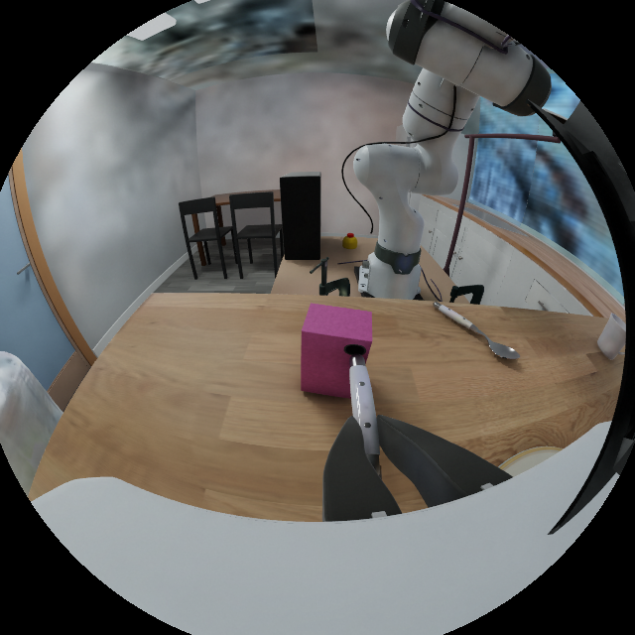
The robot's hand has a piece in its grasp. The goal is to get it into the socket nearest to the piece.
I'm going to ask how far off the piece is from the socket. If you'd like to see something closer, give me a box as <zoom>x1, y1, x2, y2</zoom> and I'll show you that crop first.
<zoom>290, 300, 390, 400</zoom>
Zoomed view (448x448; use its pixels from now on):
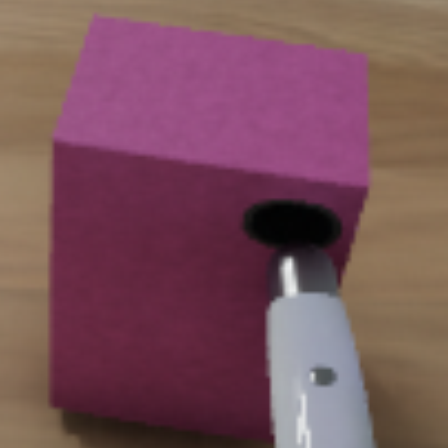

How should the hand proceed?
Tilt the piece's rear end 8.9° left, pivoting on its leading end. Move the piece 1 mm left and 5 mm toward the camera. Then guide it straight in.

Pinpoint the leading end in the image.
(296, 247)

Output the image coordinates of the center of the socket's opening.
(292, 225)

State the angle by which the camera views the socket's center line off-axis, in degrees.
45.1°

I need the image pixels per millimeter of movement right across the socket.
5.6

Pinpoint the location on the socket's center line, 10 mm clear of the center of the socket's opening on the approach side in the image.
(289, 267)

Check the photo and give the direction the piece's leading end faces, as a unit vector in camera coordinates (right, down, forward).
[0.01, -0.59, 0.81]

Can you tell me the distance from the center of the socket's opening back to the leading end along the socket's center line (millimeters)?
1 mm

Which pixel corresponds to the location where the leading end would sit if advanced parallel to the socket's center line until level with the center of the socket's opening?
(296, 244)
